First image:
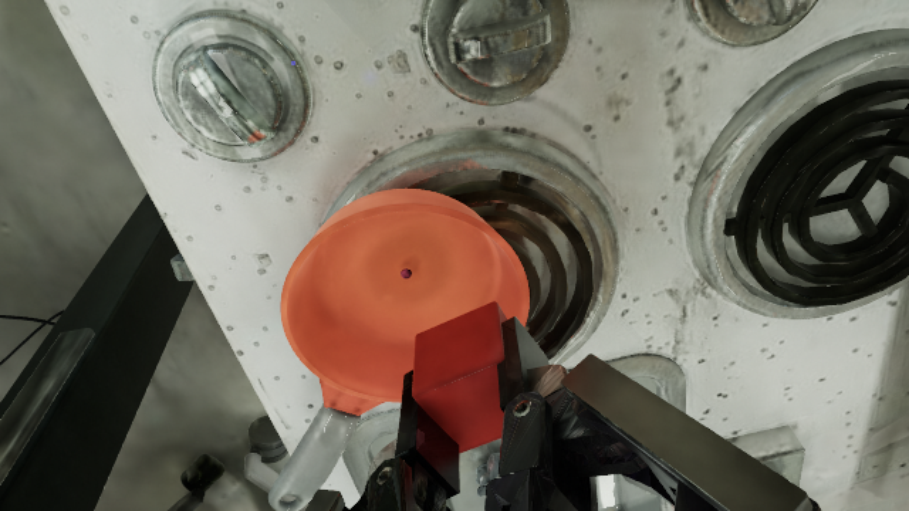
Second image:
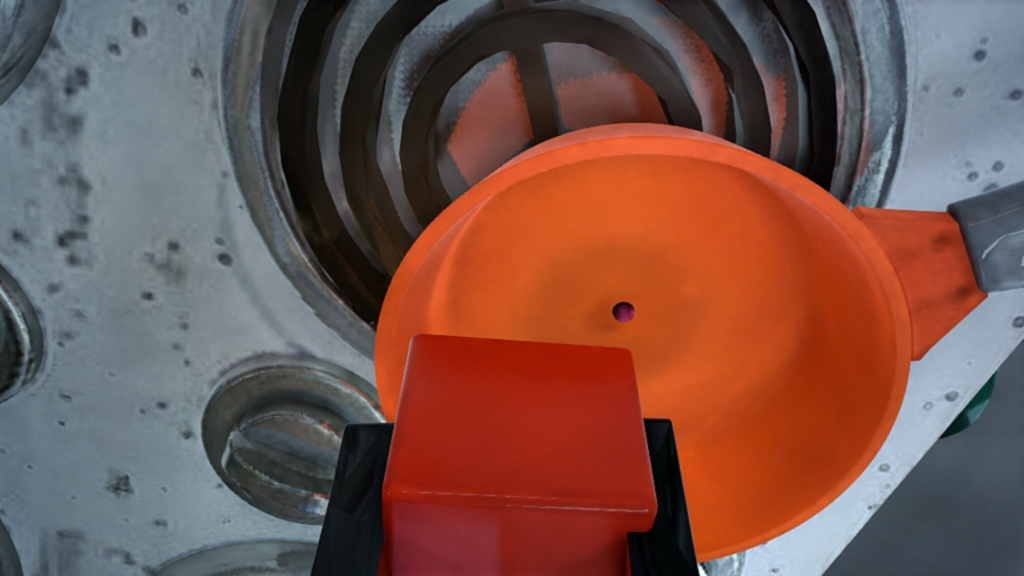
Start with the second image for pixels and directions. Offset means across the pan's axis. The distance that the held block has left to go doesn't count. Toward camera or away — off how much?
10.5 mm toward the camera.
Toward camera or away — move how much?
10.5 mm away from the camera.
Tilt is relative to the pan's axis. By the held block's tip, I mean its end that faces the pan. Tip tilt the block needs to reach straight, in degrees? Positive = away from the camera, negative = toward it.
+3.3°
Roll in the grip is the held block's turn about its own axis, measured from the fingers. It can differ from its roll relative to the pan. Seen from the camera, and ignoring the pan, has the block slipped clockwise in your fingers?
Yes
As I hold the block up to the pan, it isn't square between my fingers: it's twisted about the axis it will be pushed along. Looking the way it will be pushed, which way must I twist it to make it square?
Counterclockwise
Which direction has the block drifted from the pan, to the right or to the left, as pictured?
It has drifted to the left.
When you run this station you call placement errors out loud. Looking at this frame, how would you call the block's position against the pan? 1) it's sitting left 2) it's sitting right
1
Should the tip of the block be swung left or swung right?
It should be swung right.
